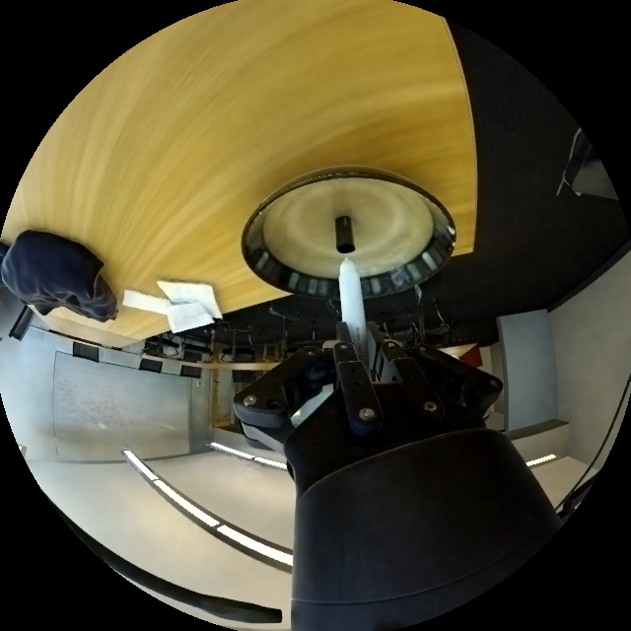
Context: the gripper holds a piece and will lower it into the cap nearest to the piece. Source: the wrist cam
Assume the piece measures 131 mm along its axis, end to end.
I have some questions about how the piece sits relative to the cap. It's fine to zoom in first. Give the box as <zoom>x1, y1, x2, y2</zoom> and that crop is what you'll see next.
<zoom>300, 220, 400, 320</zoom>
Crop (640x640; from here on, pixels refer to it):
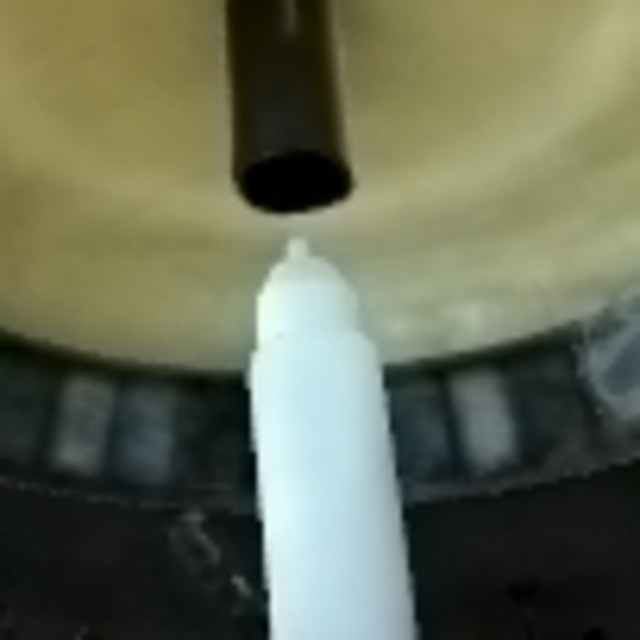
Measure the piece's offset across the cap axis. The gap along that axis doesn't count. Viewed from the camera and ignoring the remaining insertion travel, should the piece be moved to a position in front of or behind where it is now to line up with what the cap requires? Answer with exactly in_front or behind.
in_front
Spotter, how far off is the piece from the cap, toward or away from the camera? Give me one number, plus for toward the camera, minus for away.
-4 mm
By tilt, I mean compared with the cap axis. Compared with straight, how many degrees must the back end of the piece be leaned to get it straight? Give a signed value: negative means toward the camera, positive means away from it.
+12°
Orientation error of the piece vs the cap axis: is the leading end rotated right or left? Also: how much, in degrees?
Left, 2°
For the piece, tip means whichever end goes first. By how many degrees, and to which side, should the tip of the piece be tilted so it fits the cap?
2° to the right
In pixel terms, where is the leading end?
[297, 243]
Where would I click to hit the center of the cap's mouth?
[293, 182]
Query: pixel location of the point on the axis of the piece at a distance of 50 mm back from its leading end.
[331, 520]
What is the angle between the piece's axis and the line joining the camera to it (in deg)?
47°
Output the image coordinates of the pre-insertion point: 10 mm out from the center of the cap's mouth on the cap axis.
[298, 237]
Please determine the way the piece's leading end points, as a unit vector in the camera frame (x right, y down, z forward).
[-0.01, -0.87, 0.49]
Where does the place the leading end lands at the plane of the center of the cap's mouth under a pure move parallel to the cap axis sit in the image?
[293, 197]
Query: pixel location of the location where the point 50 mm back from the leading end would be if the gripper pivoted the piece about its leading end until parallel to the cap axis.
[317, 555]
